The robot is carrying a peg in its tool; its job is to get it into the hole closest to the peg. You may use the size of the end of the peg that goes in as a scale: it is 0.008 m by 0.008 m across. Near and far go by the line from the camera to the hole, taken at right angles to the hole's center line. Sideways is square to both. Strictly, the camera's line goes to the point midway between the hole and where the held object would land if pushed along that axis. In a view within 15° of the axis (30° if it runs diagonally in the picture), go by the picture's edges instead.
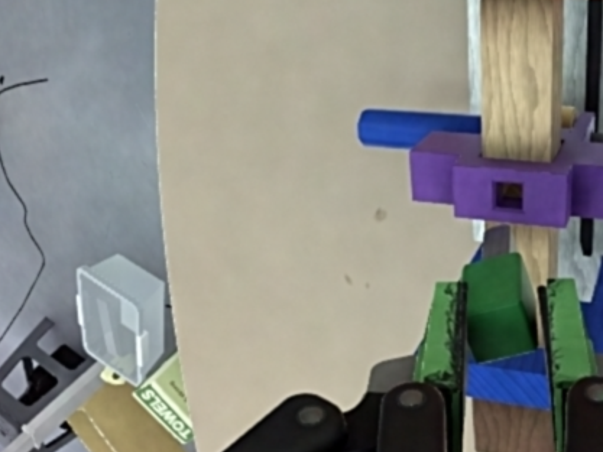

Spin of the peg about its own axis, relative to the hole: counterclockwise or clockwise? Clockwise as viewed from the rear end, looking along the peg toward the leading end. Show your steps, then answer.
Across its leading end, its midline runs from [491, 235] to [510, 230]
Matched to the hole, that would run from [490, 232] to [510, 232]
So it's rolled about 16° counterclockwise
Final answer: Counterclockwise

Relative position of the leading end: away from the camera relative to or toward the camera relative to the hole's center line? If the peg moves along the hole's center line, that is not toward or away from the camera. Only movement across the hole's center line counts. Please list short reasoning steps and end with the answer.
Leading end at [500, 232], hole at [508, 196]
Gap along the axis ≈ 9.4 mm
Pushed straight in, it lands at [508, 219]
Its miss has a component of 19.3 px away from the camera
Scale that way ≈ 2.85 px/mm
Offset = 19.3 / 2.85 = 6.8 mm
Final answer: Away

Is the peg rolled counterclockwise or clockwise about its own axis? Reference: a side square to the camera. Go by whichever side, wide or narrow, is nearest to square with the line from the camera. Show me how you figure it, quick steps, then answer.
Across its leading end, its midline runs from [491, 235] to [510, 230]
Square to the camera, that would run from [490, 232] to [510, 232]
So it's rolled about 18° counterclockwise
Final answer: Counterclockwise

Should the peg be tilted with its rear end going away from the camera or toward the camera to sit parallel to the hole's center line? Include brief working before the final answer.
Leading end at [500, 232]
50 mm back along its center line: [497, 330]
If it were straight, that would be at [446, 327]
The difference has a component of 19.4 px toward the camera
At about 3.31 px/mm, that's 19.4 / 3.31 = 5.9 mm
Its rear end leans asin(5.9 / 50) = 7° that way, so its leading end points away from the camera
Final answer: Away

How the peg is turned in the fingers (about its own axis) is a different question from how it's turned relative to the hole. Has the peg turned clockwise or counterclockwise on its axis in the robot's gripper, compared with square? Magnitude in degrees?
Counterclockwise, 16°

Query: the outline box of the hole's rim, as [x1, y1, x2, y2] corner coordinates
[493, 181, 523, 212]

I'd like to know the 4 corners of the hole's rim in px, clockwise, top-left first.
[493, 181], [523, 184], [523, 212], [494, 209]

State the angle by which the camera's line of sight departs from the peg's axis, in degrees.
27°

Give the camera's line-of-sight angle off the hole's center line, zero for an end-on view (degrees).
28°

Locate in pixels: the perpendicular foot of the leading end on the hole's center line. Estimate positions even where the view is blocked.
[500, 209]
